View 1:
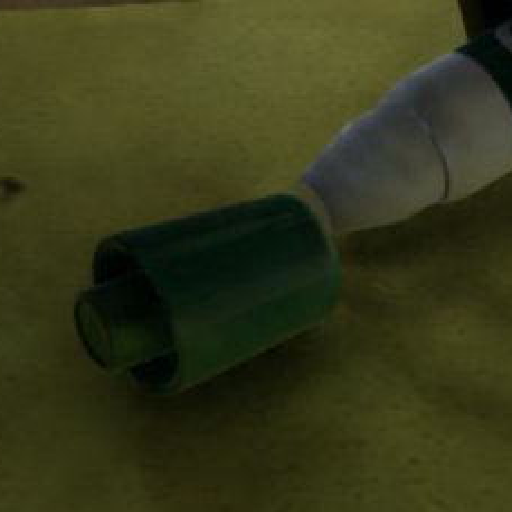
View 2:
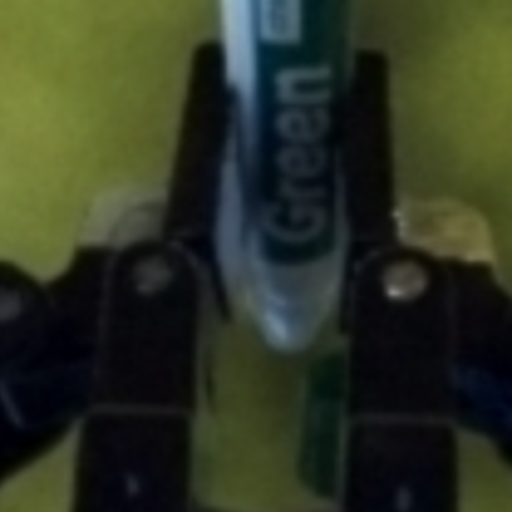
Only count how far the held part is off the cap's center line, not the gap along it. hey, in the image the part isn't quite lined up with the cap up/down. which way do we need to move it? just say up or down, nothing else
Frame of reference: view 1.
down

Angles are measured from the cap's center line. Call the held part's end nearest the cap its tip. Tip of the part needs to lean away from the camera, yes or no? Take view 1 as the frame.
No

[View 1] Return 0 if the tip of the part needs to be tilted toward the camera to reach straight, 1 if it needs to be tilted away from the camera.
0

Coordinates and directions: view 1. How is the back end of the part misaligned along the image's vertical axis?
Tilted up

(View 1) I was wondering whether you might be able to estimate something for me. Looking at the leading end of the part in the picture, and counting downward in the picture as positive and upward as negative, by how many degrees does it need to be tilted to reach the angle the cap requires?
-10°

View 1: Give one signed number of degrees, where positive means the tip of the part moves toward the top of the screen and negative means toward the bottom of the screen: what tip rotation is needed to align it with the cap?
10

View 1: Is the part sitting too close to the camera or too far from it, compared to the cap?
Too far

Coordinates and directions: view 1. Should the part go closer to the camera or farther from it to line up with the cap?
Closer

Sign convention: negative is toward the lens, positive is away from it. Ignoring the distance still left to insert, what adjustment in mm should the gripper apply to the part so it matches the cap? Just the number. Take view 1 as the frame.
-9.0
